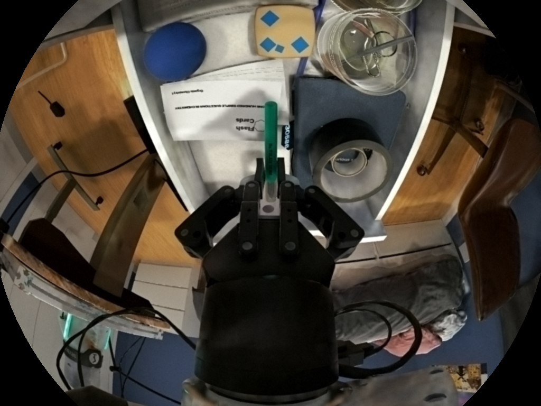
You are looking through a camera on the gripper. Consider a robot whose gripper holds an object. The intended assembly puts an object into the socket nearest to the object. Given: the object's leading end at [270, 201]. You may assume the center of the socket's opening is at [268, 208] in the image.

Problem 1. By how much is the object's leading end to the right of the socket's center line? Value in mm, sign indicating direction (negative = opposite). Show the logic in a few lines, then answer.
Leading end at [270, 201], socket at [268, 208]
Gap along the axis ≈ 18.9 mm
Pushed straight in, it lands at [271, 210]
Its miss has a component of 2.7 px to the right
Scale that way ≈ 0.75 px/mm
Offset = 2.7 / 0.75 = 3.6 mm
Answer: 3.6
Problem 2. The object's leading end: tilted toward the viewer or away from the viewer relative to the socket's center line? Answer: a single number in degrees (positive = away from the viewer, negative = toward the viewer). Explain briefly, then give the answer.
Leading end at [270, 201]
50 mm back along its center line: [271, 174]
If it were straight, that would be at [270, 170]
The difference has a component of 4.0 px toward the viewer
At about 0.61 px/mm, that's 4.0 / 0.61 = 6.6 mm
Its rear end leans asin(6.6 / 50) = 8° that way, so its leading end points away from the viewer
Answer: 8
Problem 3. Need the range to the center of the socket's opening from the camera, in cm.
25.8 cm
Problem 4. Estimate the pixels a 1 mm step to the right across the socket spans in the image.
0.7
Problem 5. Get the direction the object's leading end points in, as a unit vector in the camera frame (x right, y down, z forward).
[0.00, 0.55, 0.84]
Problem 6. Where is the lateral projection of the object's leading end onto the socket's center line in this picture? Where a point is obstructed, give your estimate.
[268, 199]
